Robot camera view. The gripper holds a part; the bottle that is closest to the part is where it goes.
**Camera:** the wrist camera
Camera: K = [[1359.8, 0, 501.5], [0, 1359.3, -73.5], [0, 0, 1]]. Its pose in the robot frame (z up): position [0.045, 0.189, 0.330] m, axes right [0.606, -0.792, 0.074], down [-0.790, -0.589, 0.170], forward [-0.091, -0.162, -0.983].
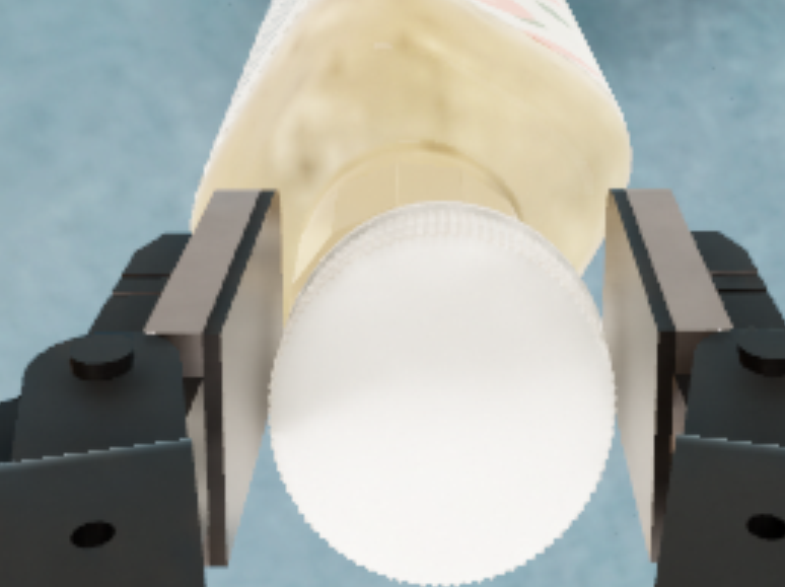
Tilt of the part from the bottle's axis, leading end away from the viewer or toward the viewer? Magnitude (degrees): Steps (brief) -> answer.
If it were straight, the part would be seen about 28° from end-on
It's seen about 13° from end-on
Its tail end leans 28 - 13 = 15° toward the viewer, so its leading end points away from the viewer
Answer: 15 degrees away

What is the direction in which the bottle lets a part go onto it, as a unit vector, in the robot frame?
[0.00, 0.00, -1.00]

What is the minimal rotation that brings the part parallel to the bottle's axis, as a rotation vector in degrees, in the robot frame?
[11, -11, 0]

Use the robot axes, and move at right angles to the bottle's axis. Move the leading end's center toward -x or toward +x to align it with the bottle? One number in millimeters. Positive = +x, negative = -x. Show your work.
Move to the right ≈ -3.0 mm, along [0.63, -0.77, 0.00]
Move away from the viewer ≈ -0.2 mm, along [-0.77, -0.63, 0.00]
x: -3.0 × 0.63 + -0.2 × -0.77 = -1.7 mm
Answer: -1.7

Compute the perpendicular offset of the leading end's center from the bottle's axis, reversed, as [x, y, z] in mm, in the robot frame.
[-1.8, 2.5, 0.0]

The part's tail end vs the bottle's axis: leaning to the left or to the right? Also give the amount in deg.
1 degree left

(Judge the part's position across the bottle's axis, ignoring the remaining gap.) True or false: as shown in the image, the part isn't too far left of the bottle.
True

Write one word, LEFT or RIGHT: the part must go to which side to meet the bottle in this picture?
LEFT
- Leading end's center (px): (443, 365)
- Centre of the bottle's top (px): (416, 328)
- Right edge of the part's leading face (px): (605, 355)
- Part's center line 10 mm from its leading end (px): (443, 386)
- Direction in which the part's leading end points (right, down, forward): [-0.04, 0.09, 1.00]
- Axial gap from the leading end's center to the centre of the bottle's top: 9.4 mm
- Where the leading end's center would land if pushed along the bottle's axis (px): (441, 328)
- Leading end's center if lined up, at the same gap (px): (417, 365)
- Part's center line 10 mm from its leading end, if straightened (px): (446, 409)
